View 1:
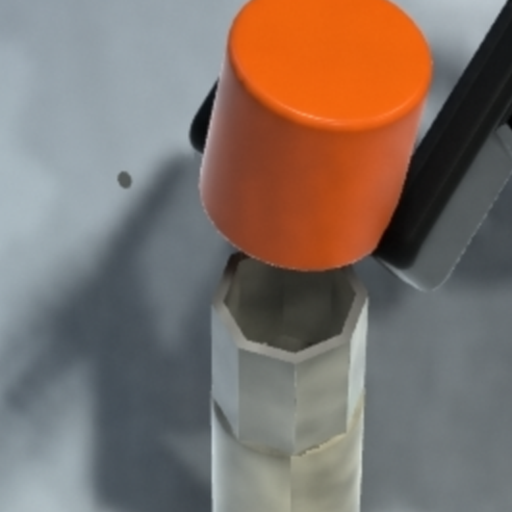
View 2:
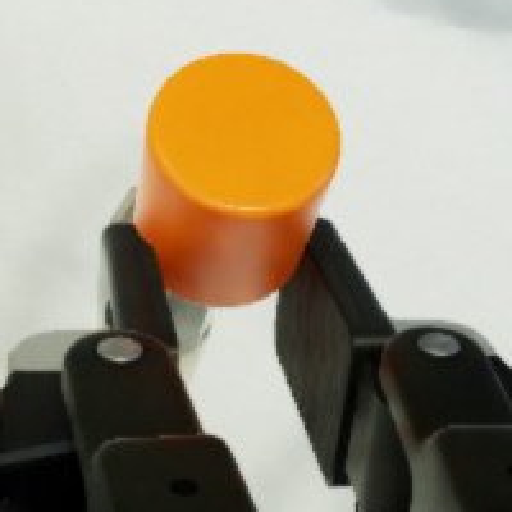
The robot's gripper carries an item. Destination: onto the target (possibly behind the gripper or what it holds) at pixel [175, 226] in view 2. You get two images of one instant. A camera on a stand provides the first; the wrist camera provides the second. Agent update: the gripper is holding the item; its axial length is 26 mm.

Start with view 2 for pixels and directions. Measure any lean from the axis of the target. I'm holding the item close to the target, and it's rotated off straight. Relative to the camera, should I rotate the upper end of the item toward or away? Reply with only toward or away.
away

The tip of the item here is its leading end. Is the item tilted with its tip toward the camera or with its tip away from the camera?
It's tilted 11° with its tip away from the camera.

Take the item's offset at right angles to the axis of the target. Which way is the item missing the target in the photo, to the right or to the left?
It's missing it to the right.

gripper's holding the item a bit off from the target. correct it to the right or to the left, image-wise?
to the left

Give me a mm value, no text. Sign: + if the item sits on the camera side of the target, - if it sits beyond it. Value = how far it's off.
6.3

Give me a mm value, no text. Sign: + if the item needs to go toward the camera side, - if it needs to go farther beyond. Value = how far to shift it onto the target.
-6.3
